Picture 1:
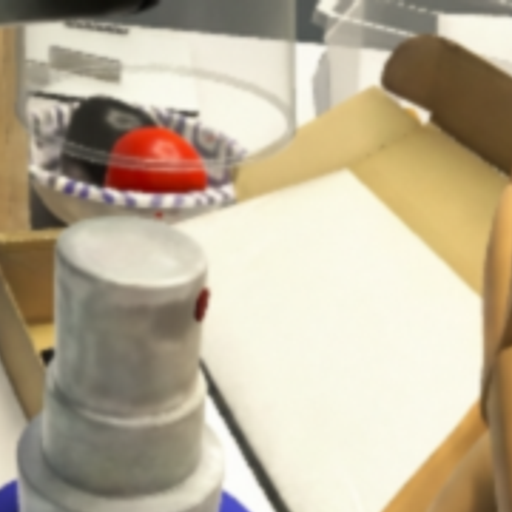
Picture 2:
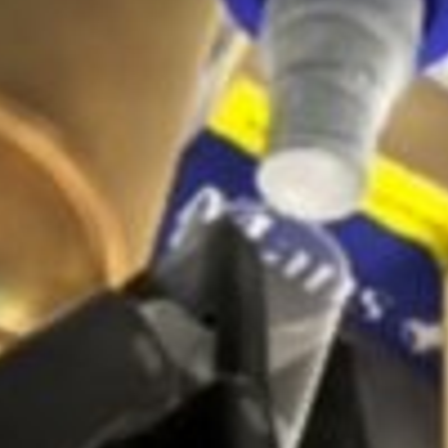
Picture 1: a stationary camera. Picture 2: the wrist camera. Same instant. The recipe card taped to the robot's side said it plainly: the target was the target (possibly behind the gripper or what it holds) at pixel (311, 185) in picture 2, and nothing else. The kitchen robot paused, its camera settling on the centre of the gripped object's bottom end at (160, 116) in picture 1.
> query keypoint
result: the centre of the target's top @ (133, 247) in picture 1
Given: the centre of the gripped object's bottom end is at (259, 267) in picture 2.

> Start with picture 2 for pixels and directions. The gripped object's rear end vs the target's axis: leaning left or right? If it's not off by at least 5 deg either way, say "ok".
ok
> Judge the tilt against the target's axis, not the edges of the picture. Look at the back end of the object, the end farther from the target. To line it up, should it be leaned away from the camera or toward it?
Away
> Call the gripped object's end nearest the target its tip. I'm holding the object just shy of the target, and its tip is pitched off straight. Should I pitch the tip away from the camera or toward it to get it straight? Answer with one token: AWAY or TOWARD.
TOWARD
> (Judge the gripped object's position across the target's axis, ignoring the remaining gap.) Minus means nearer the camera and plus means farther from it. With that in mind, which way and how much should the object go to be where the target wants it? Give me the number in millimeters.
-1.5 mm
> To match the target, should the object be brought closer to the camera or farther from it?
Closer
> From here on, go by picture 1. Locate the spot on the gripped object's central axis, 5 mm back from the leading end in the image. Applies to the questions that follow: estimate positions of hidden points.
(159, 64)
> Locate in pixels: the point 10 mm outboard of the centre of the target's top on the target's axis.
(137, 163)
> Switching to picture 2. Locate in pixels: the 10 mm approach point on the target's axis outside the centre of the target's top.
(301, 233)
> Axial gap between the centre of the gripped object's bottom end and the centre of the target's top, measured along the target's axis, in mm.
17.1 mm
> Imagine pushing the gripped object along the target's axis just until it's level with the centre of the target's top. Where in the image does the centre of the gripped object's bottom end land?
(277, 185)
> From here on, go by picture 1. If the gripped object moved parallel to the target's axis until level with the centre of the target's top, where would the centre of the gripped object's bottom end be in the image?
(150, 269)
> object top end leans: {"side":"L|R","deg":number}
{"side":"L","deg":4}
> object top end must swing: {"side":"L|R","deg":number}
{"side":"R","deg":4}
